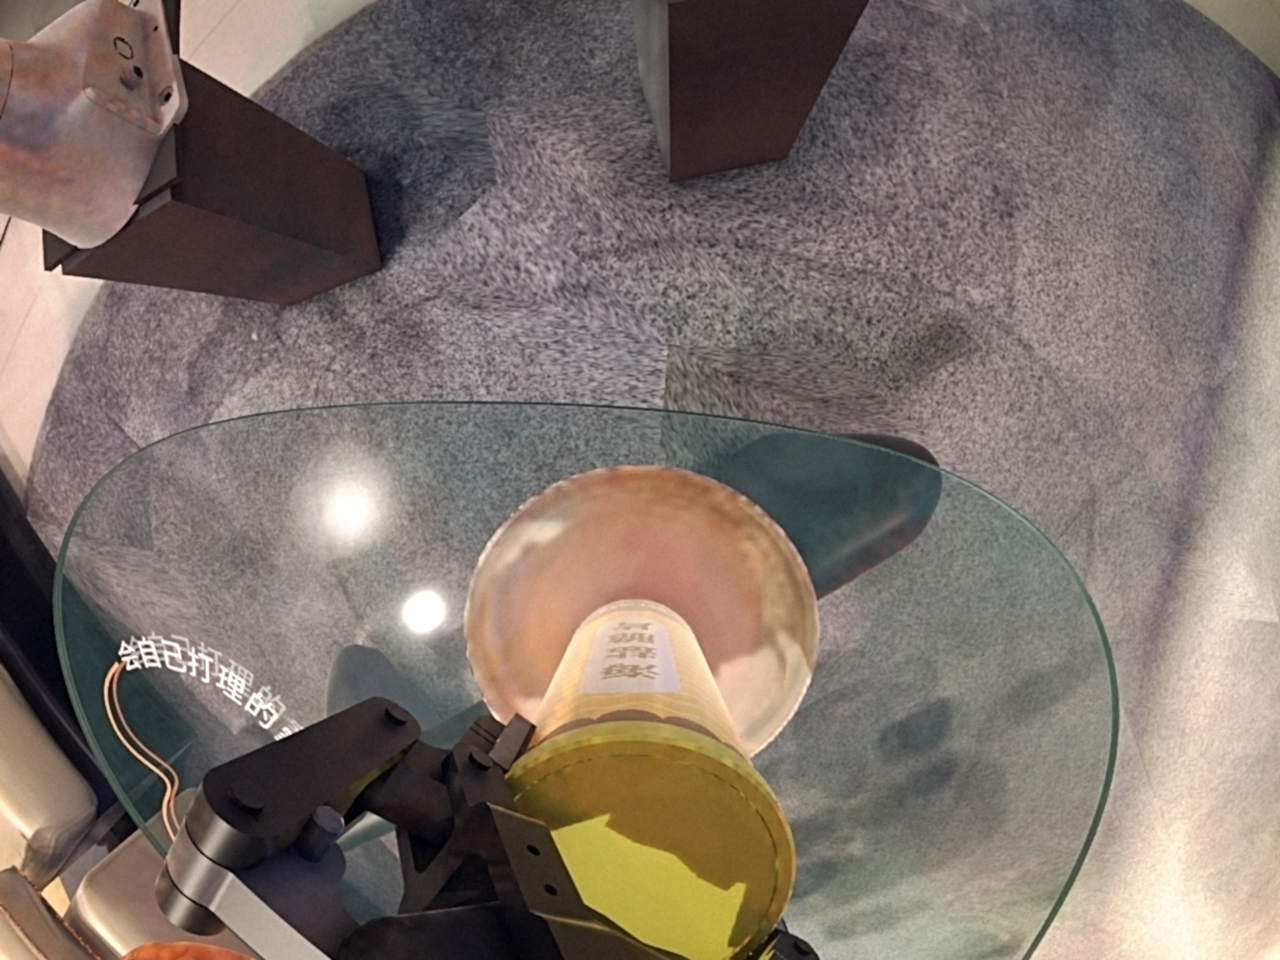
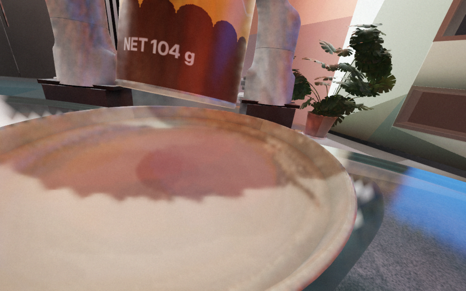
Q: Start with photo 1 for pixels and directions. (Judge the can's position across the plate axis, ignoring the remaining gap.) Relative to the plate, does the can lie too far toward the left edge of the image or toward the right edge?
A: It lies too far toward the left edge.
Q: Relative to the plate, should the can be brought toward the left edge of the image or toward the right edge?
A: It should be brought toward the right edge.
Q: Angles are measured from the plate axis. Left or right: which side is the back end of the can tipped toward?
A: Right
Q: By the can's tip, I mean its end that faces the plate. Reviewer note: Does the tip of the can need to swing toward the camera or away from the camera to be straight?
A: The tip needs to swing 12° toward the camera.
